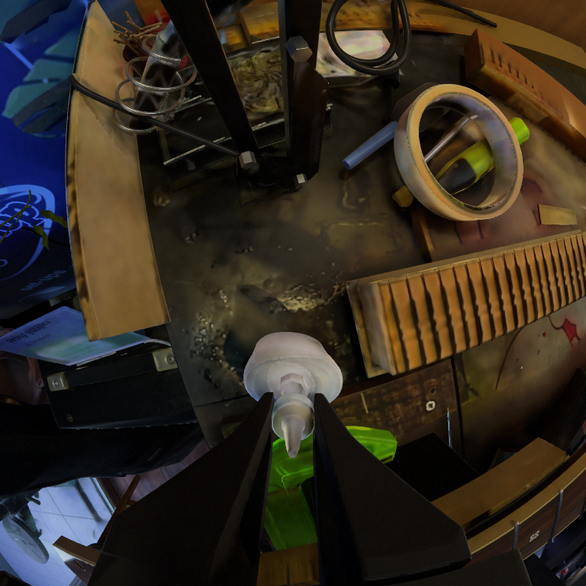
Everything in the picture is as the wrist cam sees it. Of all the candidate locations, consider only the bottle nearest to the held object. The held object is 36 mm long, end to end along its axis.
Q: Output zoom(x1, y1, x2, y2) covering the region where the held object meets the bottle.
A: zoom(240, 350, 360, 470)
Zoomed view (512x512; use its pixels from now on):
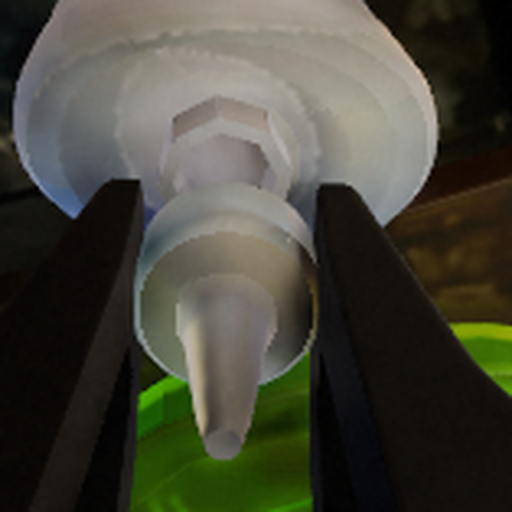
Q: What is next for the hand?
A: Tilt the held object's rear end 3° away from the camera, pivoting on its leading end. Move the held object 8 mm towards the camera. Then push it straight on.
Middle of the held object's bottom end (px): [227, 266]
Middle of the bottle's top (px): [225, 182]
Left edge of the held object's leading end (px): [137, 270]
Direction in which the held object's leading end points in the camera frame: [0.01, 0.06, 1.00]
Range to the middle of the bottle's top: 11.7 cm
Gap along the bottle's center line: 2 mm
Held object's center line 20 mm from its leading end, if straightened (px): [234, 365]
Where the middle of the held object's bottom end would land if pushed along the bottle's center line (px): [227, 257]
